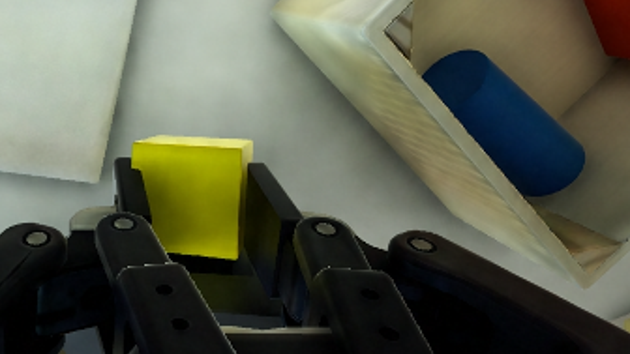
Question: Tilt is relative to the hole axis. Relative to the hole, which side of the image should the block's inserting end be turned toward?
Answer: Left
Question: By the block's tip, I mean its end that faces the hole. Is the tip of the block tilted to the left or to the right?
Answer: The tip is tilted to the right.
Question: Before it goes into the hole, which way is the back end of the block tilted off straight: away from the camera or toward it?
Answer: The back end is tilted 11.6° away from the camera.
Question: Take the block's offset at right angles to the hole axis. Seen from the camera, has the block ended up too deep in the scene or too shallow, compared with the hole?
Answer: Too shallow
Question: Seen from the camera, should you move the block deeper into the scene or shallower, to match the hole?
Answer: Deeper
